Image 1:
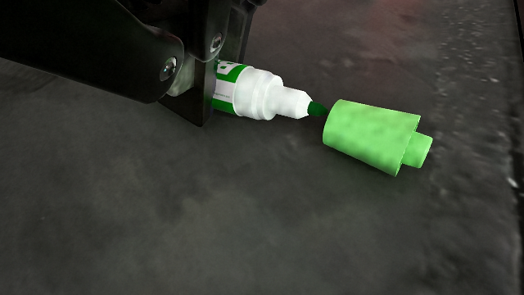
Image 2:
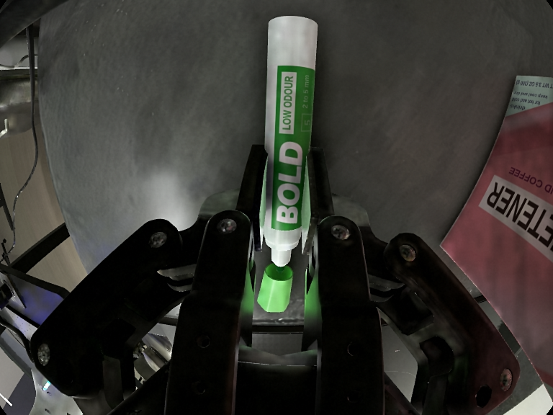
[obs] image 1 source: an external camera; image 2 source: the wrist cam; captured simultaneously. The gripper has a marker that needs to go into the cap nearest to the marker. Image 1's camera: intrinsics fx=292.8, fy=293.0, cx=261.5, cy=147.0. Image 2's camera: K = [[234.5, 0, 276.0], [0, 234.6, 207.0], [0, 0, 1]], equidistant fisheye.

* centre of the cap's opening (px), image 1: [333, 122]
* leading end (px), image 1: [327, 112]
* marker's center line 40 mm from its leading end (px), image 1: [223, 86]
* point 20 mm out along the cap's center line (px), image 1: [280, 104]
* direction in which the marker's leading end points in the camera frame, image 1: [0.87, 0.29, -0.39]
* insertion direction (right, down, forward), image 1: [0.82, 0.35, -0.45]
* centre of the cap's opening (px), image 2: [279, 271]
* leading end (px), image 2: [279, 272]
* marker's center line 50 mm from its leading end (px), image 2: [285, 177]
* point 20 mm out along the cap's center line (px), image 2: [285, 239]
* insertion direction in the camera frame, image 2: [-0.14, 0.90, 0.40]
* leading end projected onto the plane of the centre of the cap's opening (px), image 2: [279, 275]
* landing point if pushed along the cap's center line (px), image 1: [333, 114]

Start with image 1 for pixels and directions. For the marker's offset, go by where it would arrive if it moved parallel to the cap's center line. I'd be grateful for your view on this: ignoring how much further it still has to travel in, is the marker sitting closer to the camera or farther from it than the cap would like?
closer

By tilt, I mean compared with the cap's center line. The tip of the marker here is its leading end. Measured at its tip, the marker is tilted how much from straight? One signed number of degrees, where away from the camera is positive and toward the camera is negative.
+4°
